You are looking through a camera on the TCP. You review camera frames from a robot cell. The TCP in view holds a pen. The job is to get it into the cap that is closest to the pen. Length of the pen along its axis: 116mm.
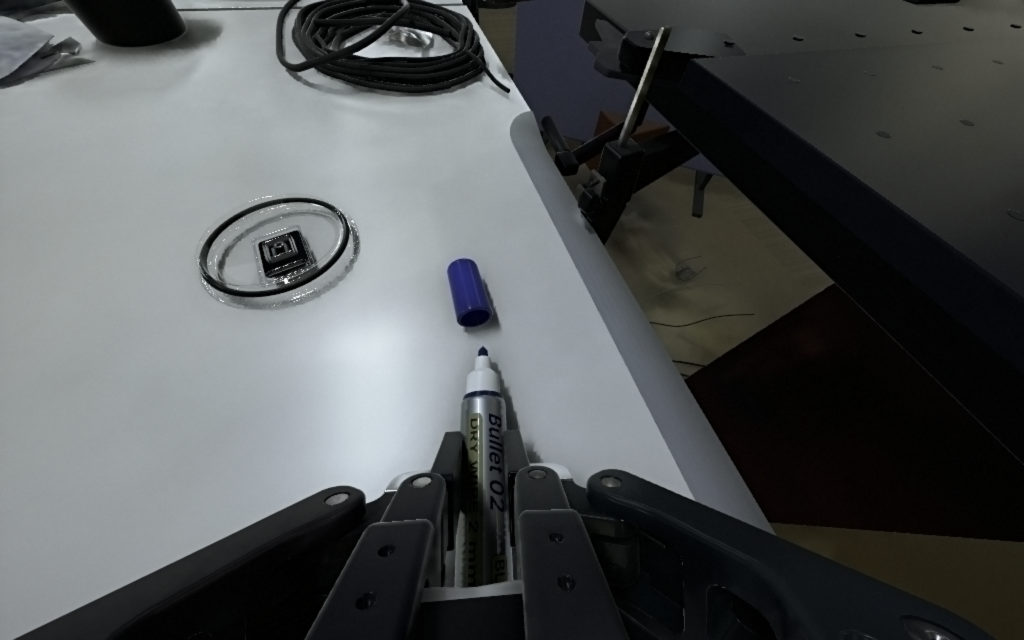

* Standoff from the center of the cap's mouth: 0.0182 m
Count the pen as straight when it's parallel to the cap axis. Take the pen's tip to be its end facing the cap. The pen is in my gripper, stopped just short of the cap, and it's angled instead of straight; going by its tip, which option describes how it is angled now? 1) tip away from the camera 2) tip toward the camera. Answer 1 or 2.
1
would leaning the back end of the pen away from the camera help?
yes
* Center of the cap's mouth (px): (475, 318)
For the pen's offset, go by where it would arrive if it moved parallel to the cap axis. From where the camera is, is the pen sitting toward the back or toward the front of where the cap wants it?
front
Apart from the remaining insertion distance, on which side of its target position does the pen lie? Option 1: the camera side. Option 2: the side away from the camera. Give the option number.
1
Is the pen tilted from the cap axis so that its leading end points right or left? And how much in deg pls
13° right
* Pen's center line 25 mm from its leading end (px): (483, 396)
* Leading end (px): (482, 345)
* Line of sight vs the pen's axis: 63°
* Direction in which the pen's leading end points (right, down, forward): [-0.06, -0.85, 0.53]
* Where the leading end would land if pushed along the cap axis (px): (474, 314)
